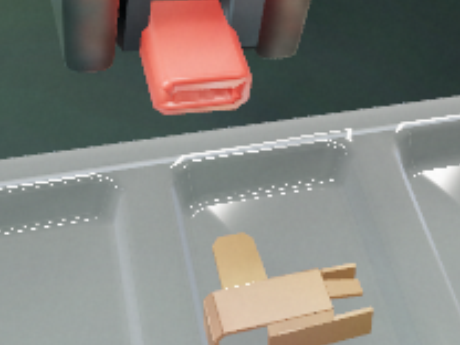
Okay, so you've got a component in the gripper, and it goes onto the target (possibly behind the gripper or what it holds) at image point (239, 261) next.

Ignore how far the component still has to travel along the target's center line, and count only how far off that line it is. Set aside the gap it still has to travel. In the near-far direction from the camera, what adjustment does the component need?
Move it farther from the camera.

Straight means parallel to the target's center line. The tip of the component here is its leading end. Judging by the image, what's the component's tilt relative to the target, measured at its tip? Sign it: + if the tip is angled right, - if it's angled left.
-6°

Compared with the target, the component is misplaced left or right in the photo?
Left
